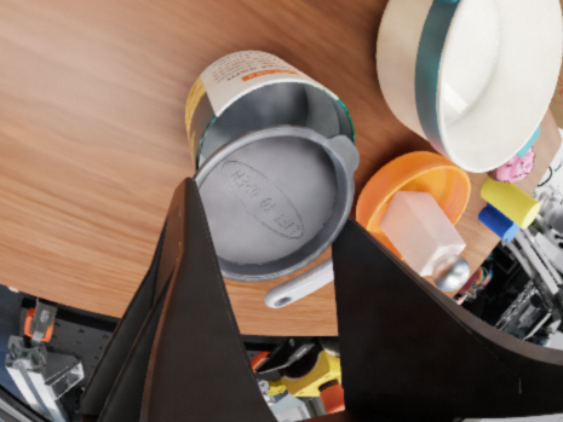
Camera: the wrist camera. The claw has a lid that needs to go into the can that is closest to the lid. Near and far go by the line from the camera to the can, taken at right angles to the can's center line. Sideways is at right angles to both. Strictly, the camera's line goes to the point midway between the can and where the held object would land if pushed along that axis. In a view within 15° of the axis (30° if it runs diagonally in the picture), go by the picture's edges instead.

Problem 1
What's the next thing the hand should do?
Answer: Tilt the lid's back end 2° to the left and 2° away from the viewer, pivoting on its leading end. Shift the lid 12.2 mm to the right and 8.8 mm toward the viewer. Then push it straight in.
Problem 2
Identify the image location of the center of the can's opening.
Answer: (281, 163)
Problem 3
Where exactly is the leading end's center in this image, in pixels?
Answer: (267, 203)
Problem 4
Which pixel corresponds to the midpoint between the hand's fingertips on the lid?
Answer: (273, 205)
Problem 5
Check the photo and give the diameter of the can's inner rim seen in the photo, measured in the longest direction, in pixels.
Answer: 164
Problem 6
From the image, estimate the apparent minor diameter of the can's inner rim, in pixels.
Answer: 135
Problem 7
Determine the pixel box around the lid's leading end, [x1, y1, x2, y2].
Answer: [187, 127, 337, 263]
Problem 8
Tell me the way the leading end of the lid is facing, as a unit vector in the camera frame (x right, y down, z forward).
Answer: [-0.38, -0.39, 0.84]
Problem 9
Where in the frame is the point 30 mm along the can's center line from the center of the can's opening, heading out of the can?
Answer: (314, 209)
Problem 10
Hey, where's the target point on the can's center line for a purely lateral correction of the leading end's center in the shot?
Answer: (286, 170)
